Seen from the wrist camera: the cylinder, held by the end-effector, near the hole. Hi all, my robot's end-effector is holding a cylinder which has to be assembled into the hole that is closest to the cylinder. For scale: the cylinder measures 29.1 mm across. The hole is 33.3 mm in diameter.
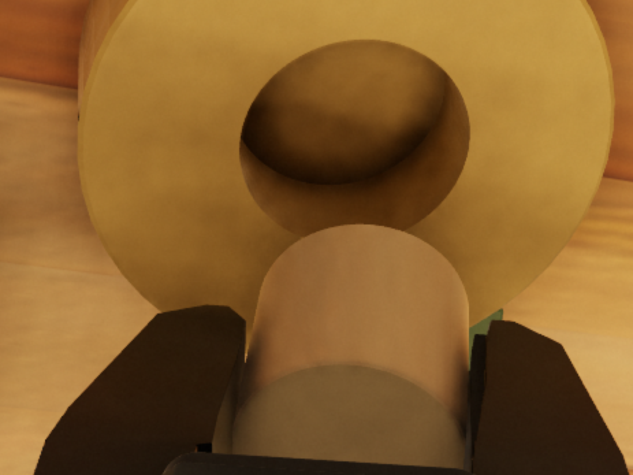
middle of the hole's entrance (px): (356, 145)
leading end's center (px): (364, 308)
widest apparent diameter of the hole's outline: 233 px
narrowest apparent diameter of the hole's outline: 201 px
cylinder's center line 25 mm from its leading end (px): (350, 433)
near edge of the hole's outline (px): (327, 44)
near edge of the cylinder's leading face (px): (338, 223)
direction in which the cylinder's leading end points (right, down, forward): [0.01, -0.49, 0.87]
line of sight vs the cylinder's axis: 38 degrees
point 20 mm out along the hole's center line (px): (380, 218)
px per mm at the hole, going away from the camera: 6.0
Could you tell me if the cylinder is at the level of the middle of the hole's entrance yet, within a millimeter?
no
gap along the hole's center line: 16 mm
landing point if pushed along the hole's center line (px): (346, 246)
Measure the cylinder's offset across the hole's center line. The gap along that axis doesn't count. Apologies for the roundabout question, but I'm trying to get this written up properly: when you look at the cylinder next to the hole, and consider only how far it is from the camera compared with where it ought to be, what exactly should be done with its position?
Move it closer to the camera
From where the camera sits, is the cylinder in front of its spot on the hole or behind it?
behind
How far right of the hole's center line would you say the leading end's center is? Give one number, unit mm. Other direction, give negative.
-6
